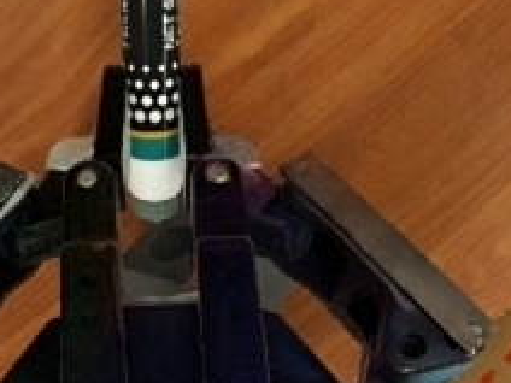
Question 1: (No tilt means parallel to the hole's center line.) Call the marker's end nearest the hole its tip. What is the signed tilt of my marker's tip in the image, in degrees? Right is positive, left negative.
-21°
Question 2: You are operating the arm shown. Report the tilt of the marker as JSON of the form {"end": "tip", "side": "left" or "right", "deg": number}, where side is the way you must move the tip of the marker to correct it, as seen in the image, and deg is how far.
{"end": "tip", "side": "right", "deg": 21}
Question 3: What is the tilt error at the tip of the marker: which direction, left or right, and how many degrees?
Left, 21°
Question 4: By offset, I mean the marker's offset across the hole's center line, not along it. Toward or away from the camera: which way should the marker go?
Away from the camera
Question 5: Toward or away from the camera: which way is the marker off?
Toward the camera
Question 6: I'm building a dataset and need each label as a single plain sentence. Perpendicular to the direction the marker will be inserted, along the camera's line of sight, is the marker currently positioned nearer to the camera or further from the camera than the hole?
It is positioned nearer to the camera.
